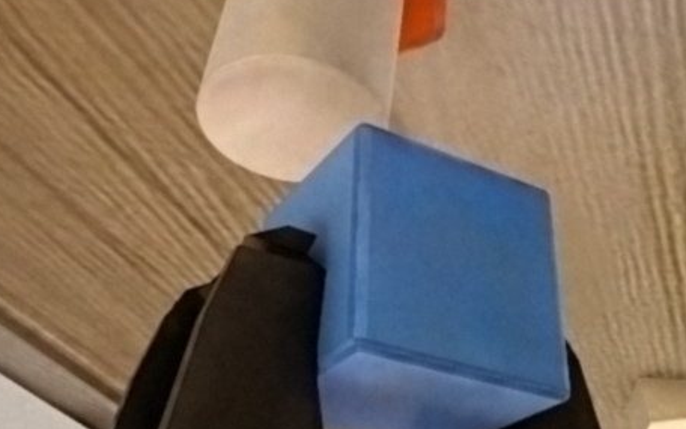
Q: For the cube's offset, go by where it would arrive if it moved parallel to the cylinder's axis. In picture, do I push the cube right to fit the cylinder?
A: No
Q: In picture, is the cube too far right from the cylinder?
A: Yes
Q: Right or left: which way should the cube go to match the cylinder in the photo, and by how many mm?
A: Left, 17 mm
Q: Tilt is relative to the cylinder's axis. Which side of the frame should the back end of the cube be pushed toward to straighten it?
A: Left
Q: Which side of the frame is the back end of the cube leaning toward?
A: Right
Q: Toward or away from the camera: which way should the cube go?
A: Away from the camera
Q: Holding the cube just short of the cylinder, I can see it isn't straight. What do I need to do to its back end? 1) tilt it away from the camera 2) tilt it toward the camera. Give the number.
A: 2
